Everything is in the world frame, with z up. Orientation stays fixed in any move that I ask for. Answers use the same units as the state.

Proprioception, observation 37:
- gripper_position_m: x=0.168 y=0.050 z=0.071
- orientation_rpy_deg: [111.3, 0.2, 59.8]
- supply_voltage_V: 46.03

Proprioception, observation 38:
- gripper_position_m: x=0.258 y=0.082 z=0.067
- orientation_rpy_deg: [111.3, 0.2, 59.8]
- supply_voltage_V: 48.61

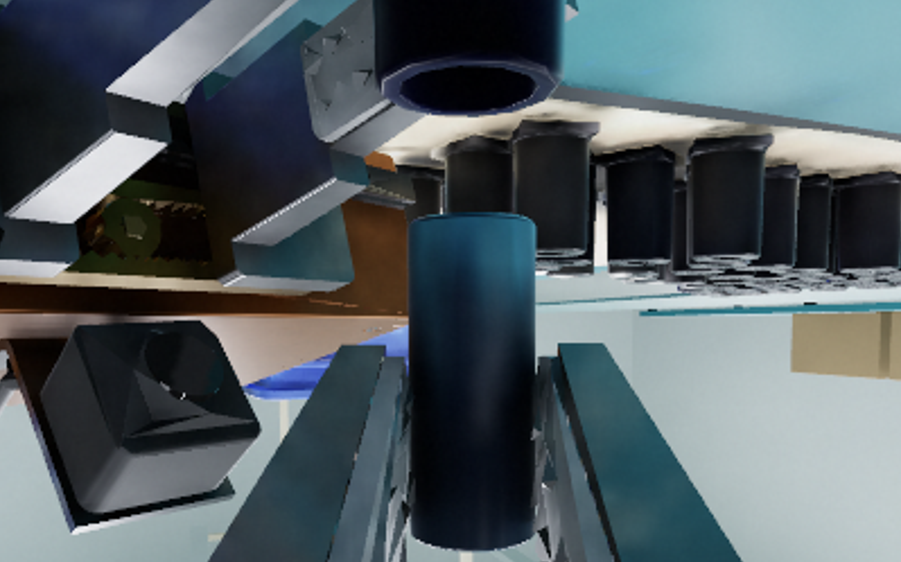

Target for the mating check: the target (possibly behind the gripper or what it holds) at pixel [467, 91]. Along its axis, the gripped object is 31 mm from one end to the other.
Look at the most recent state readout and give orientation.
[111.3, 0.2, 59.8]

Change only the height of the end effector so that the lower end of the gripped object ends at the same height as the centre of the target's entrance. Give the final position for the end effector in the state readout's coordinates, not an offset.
x=0.258 y=0.082 z=0.053
